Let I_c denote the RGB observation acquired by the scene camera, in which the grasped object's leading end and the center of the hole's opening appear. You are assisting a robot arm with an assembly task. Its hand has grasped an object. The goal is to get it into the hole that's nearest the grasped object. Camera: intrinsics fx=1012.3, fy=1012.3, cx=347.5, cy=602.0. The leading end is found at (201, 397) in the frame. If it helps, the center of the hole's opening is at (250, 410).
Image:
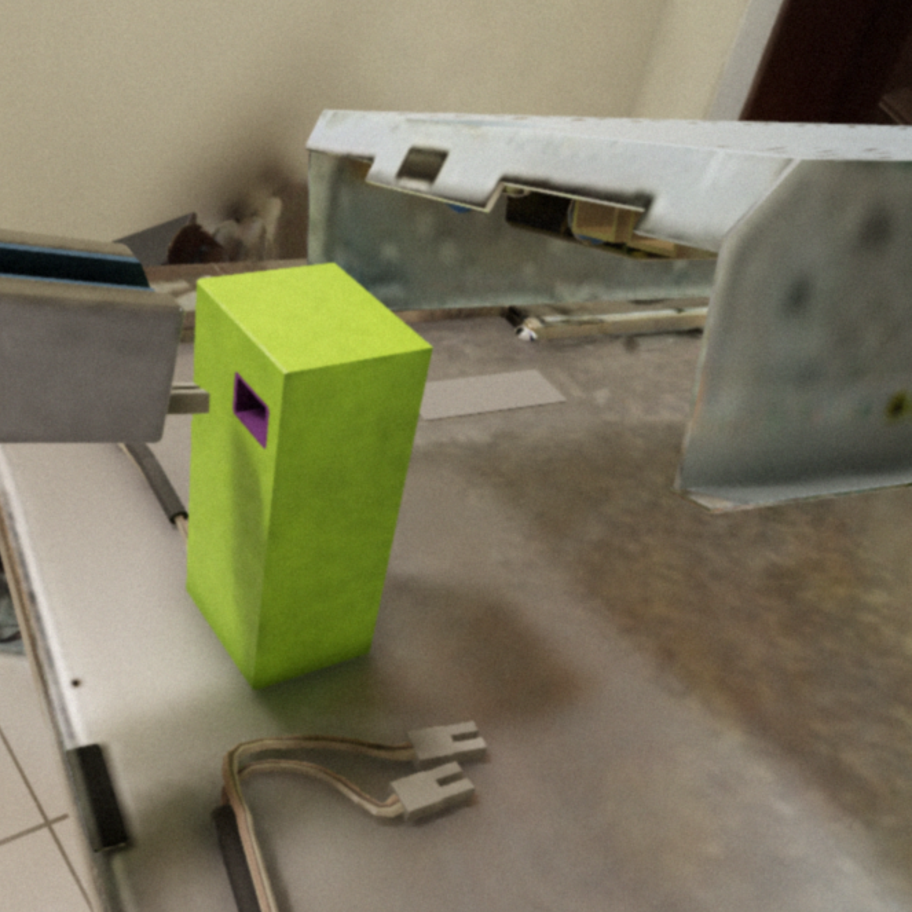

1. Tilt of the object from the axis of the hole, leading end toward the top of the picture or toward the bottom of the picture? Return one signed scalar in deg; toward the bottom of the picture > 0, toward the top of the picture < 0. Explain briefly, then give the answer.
Leading end at (201, 397)
10 mm back along its center line: (136, 399)
If it were straight, that would be at (138, 409)
The difference has a component of 9.8 px toward the top of the picture
At about 7.09 px/mm, that's 9.8 / 7.09 = 1.4 mm
Its tail end leans asin(1.4 / 10) = 8° that way, so its leading end points toward the bottom of the picture
So: +8
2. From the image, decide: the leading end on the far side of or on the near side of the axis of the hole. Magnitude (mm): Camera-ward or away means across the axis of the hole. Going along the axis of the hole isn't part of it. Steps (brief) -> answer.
Leading end at (201, 397), hole at (250, 410)
Gap along the axis ≈ 6.6 mm
Pushed straight in, it lands at (241, 390)
Its miss has a component of 4.5 px to the far side
Scale that way ≈ 2.7 px/mm
Offset = 4.5 / 2.7 = 1.7 mm
So: 1.7 mm to the far side
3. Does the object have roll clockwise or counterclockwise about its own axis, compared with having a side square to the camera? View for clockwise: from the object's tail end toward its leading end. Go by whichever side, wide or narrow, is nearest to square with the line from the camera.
clockwise
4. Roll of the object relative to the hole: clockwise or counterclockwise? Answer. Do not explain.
counterclockwise
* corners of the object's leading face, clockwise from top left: (194, 382), (210, 392), (209, 414), (193, 403)
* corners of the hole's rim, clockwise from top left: (237, 376), (266, 408), (263, 444), (235, 411)
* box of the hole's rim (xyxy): [235, 376, 266, 444]
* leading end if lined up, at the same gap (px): (210, 417)
